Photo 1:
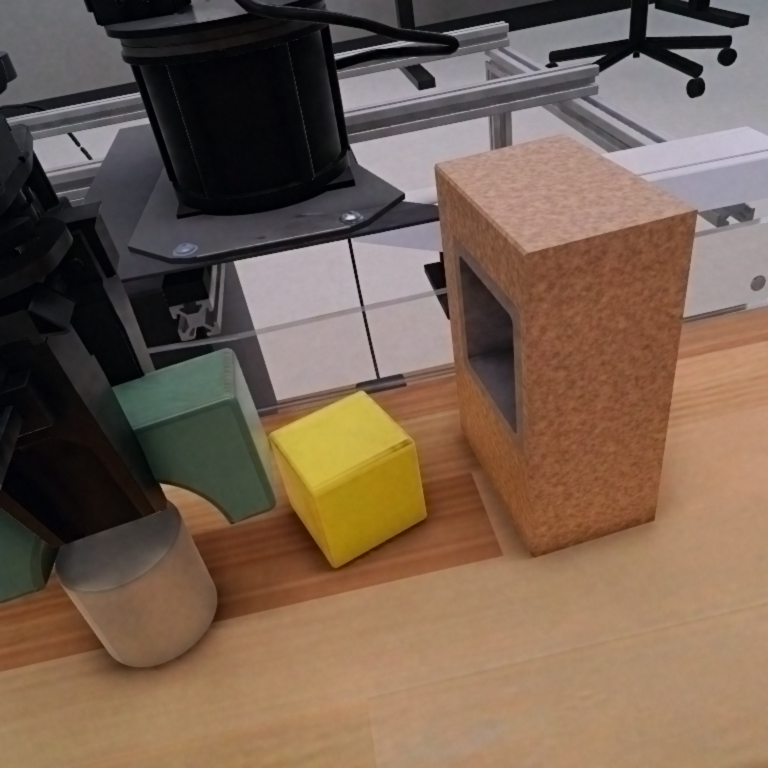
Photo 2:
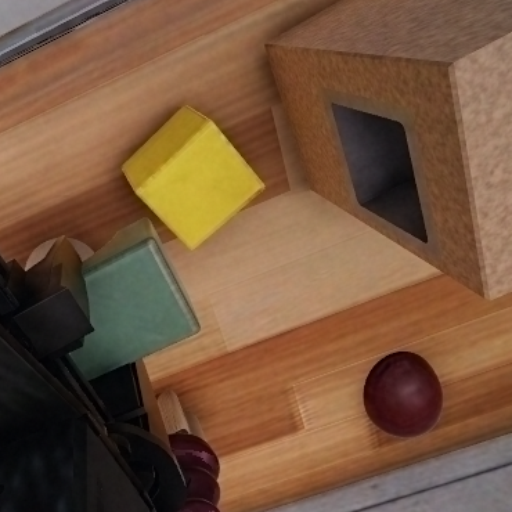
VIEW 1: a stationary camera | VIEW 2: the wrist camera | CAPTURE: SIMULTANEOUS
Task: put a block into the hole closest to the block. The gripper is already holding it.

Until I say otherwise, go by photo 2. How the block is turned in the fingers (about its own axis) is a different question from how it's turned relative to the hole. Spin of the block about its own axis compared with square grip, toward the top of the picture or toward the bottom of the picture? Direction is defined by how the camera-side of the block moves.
up
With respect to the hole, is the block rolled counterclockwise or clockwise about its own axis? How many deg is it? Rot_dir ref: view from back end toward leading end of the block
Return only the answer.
counterclockwise, 11.2°
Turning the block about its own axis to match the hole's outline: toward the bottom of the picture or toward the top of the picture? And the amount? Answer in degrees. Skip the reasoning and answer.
down, 11.2°
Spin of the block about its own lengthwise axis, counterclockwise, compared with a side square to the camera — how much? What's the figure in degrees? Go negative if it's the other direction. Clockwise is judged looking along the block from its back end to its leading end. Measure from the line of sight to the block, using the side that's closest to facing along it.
-17.6
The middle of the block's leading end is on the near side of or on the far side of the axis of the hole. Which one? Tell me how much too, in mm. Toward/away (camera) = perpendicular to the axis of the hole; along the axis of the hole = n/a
far side, 4.0 mm
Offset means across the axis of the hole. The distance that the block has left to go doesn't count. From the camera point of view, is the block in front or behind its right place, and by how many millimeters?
Behind, 4.0 mm
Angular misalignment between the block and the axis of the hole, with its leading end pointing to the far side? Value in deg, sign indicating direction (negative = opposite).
-2.8
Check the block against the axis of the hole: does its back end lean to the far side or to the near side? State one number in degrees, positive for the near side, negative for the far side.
-2.8
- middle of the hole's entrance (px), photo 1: [487, 343]
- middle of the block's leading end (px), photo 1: [255, 423]
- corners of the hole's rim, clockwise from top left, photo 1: [458, 253], [512, 318], [517, 436], [468, 361]
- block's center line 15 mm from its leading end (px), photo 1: [190, 444]
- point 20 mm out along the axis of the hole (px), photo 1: [405, 365]
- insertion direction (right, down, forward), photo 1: [0.96, -0.26, 0.11]
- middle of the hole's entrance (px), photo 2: [377, 170]
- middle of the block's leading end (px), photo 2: [173, 269]
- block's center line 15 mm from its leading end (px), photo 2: [126, 293]
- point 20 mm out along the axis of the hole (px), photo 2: [301, 207]
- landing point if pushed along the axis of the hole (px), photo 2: [370, 171]
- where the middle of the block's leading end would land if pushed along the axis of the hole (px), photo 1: [490, 359]
